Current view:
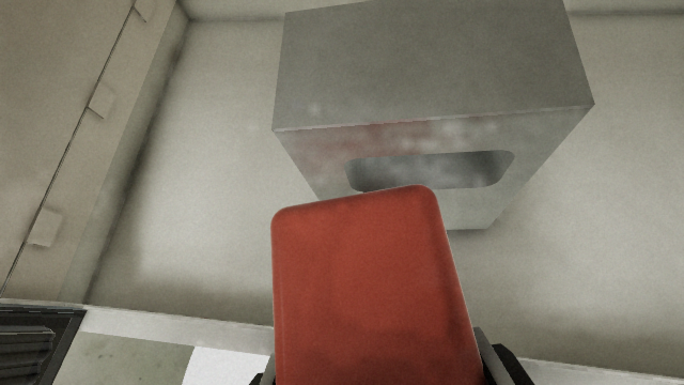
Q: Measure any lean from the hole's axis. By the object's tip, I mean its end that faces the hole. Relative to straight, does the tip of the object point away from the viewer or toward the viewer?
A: away

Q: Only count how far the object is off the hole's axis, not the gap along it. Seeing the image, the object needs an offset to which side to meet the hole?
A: The right

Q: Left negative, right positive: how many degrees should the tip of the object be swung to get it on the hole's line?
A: 9°
